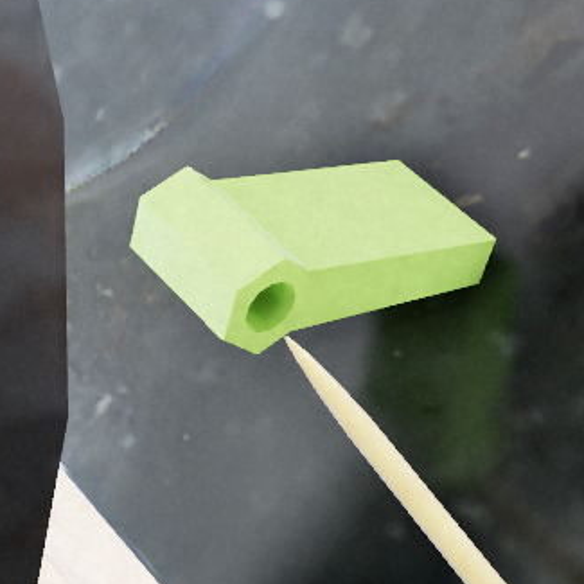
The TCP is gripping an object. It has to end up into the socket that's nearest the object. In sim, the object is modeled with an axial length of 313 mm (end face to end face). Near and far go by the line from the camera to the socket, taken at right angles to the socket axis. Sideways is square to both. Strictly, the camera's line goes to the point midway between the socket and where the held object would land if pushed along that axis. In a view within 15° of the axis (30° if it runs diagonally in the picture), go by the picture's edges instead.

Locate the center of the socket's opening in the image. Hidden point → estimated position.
(270, 307)

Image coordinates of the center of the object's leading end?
(286, 337)

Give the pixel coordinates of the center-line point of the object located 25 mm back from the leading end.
(372, 440)

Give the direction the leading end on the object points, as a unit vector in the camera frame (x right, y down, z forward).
[-0.49, -0.64, 0.58]

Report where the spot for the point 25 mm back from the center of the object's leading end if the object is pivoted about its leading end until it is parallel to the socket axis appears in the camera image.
(386, 435)

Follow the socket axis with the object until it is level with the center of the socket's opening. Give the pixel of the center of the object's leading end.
(262, 314)

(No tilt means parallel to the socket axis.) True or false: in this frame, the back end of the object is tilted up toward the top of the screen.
False

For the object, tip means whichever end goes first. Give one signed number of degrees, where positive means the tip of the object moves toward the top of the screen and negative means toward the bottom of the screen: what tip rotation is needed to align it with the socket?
-4

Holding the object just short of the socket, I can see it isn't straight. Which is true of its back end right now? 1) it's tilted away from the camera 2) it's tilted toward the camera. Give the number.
2

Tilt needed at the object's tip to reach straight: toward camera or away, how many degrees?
Toward, 4°

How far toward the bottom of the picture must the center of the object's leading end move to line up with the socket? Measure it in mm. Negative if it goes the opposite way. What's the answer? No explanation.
-2

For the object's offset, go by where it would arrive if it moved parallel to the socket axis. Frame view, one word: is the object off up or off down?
down

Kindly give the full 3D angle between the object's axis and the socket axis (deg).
6
